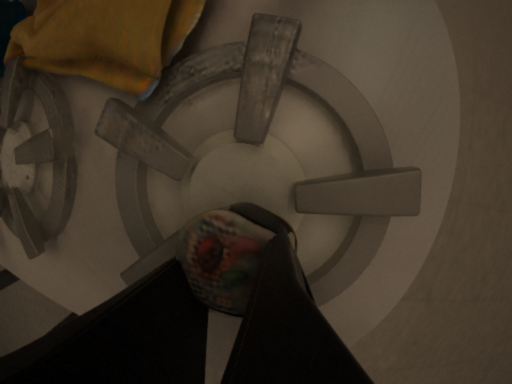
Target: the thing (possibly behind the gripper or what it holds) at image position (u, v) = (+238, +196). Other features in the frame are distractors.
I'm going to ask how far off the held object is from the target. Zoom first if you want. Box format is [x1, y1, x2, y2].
[140, 50, 440, 350]
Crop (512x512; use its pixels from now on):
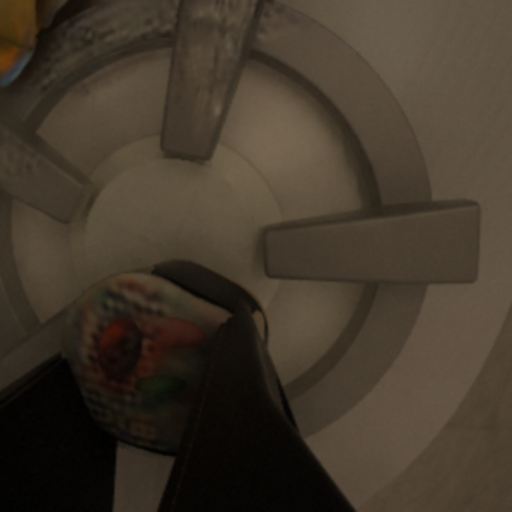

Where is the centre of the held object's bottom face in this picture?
(191, 335)

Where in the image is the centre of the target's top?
(168, 250)

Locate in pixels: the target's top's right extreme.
(261, 253)

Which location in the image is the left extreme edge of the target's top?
(83, 247)

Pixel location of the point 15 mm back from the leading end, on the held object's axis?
(176, 369)

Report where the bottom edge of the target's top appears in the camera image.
(169, 336)

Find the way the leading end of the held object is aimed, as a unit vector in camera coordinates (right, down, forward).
[0.16, -0.19, 0.97]

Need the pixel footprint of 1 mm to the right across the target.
4.2

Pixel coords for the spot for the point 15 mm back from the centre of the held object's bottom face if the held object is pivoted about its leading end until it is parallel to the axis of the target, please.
(178, 368)

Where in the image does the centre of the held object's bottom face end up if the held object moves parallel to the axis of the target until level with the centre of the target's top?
(202, 310)

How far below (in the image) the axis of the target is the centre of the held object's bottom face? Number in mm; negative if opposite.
+14.4

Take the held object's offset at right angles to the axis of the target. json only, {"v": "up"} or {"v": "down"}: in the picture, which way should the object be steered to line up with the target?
{"v": "up"}

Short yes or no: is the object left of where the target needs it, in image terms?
No

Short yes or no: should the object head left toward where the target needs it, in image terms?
Yes

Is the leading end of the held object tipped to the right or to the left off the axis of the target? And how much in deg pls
right, 1°

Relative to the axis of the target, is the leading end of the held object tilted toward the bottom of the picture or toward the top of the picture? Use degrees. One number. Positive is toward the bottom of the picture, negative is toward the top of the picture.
0
